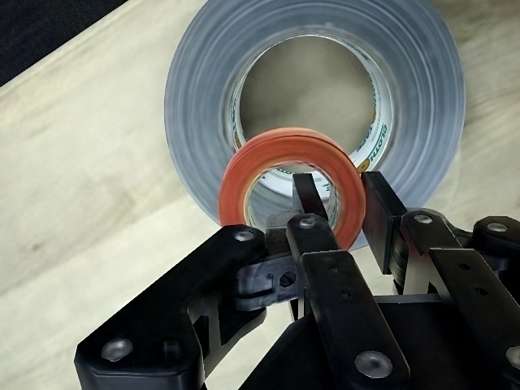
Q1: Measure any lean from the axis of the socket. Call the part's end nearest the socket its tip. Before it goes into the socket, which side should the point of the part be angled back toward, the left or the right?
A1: It should be angled back toward the right.

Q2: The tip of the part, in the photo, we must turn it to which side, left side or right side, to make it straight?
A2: right

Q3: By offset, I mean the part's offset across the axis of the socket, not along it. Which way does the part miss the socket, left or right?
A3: left

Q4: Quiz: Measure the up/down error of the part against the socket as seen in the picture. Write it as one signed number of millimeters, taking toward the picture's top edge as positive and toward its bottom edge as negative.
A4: -22.2 mm

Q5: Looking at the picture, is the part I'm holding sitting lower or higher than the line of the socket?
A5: lower

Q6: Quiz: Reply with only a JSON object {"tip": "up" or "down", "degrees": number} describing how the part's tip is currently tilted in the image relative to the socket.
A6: {"tip": "down", "degrees": 4}

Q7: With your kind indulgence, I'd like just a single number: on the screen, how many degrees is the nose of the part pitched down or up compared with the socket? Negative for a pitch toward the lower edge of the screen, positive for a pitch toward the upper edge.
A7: -4°

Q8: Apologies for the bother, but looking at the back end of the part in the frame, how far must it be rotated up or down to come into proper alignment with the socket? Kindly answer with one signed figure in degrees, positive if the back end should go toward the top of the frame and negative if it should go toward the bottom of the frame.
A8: -4°
